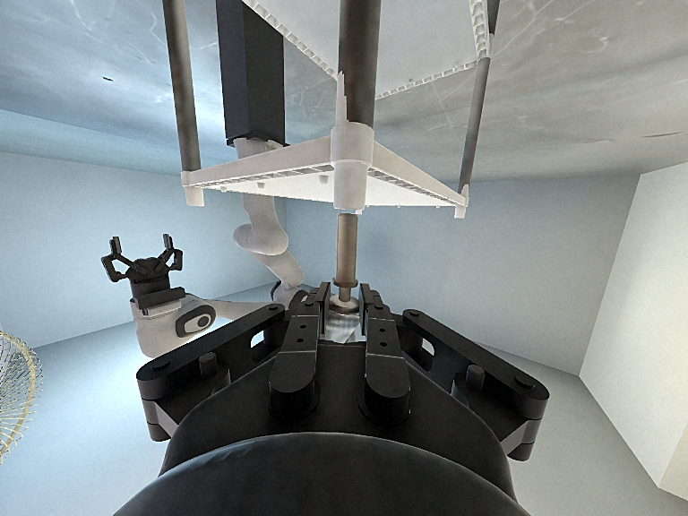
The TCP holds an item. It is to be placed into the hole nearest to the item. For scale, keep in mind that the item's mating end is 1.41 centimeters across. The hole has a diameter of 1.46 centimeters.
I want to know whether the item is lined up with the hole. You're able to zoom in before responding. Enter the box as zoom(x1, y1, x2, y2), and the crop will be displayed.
zoom(280, 190, 400, 310)
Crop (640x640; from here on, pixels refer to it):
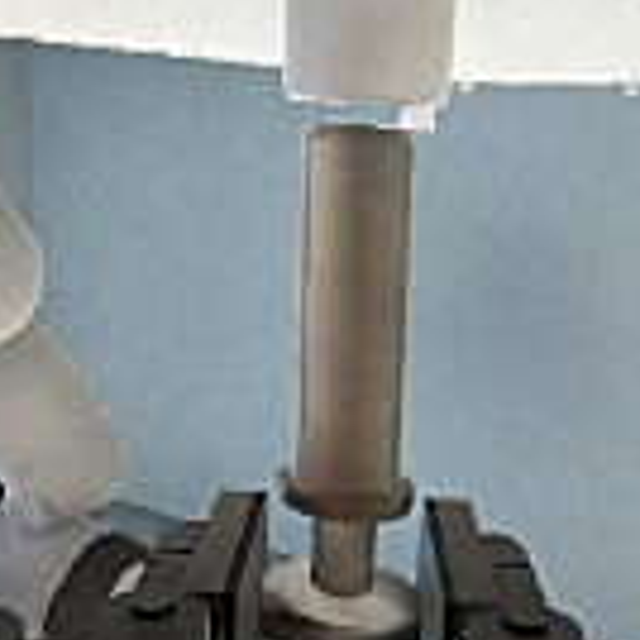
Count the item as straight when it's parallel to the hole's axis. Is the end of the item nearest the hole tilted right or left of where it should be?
right
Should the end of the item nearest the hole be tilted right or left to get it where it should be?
left
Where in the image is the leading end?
(359, 121)
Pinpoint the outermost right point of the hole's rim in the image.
(429, 104)
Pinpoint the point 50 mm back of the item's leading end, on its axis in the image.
(333, 493)
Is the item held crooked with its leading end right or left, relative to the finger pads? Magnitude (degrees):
Right, 2.0°
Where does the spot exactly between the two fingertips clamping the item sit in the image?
(342, 576)
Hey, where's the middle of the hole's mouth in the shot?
(366, 102)
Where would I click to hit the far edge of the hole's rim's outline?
(365, 103)
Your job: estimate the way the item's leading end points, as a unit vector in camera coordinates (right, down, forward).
[0.07, -0.95, -0.31]
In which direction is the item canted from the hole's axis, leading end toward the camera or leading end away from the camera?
Toward
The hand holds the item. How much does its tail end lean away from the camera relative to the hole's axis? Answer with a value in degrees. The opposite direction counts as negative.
+6.1
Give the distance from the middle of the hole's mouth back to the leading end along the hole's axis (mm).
2.2 mm
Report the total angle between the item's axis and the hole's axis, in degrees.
6.3°
